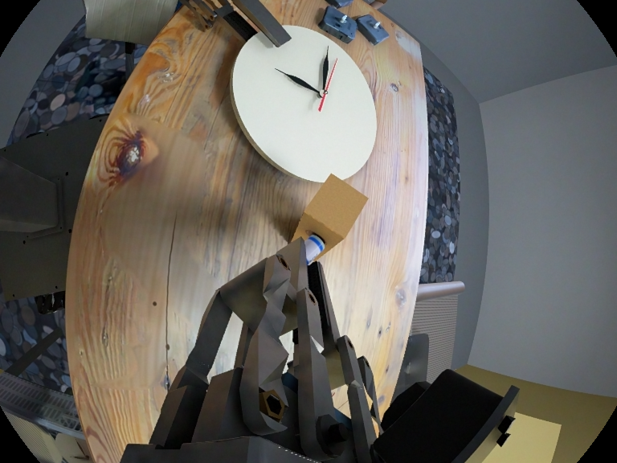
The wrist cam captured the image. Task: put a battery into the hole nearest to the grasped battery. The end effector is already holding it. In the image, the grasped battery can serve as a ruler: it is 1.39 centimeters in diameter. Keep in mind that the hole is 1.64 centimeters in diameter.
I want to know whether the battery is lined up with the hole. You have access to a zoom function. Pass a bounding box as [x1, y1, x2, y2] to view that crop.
[280, 180, 380, 280]
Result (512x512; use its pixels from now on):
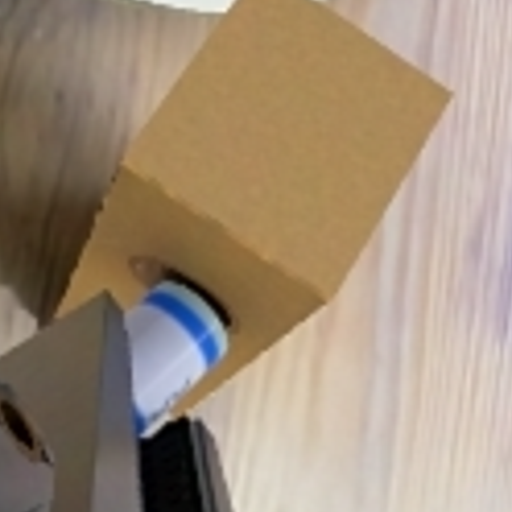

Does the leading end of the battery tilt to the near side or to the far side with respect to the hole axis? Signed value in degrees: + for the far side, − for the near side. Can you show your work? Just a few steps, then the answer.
If it were straight, the battery would be seen about 73° from end-on
It's seen about 66° from end-on
Its tail end leans 73 - 66 = 7° to the near side, so its leading end points to the far side
So: 7

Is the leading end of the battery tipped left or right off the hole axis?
Right

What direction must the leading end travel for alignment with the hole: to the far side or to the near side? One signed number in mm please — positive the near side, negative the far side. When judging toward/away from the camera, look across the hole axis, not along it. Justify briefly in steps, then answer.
Leading end at [193, 317], hole at [184, 295]
Gap along the axis ≈ 2.9 mm
Pushed straight in, it lands at [203, 301]
Its miss has a component of 6.0 px to the near side
Scale that way ≈ 2.09 px/mm
Offset = 6.0 / 2.09 = 2.9 mm
So: -2.9
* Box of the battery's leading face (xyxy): [158, 279, 230, 353]
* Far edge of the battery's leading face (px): [182, 332]
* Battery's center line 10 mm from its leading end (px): [148, 361]
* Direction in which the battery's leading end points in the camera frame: [0.67, -0.62, 0.41]
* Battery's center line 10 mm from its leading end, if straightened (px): [157, 372]
